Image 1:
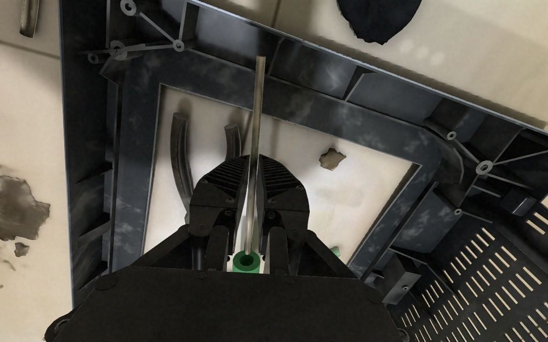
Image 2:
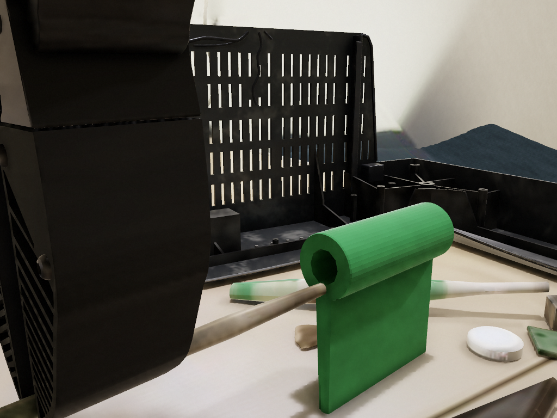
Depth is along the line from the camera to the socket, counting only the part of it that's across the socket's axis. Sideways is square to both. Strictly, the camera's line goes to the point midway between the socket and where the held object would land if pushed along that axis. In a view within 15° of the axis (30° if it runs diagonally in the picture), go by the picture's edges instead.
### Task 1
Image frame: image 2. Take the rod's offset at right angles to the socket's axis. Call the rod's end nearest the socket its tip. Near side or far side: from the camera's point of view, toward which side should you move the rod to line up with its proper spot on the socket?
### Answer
Near side
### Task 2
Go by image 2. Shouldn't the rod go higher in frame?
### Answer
Yes
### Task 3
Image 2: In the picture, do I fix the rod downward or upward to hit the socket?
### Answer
Fix it upward in the picture.
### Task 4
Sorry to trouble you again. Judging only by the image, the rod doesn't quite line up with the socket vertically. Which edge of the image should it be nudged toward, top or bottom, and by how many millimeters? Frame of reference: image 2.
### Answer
Top, 6.2 mm
